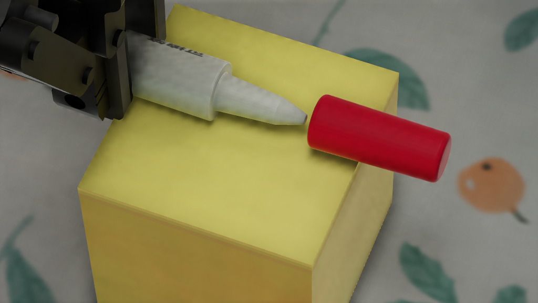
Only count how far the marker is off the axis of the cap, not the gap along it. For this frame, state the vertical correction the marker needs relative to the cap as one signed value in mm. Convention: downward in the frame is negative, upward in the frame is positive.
+0.7 mm
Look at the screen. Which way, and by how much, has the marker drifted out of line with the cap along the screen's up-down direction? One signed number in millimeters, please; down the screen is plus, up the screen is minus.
+0.7 mm
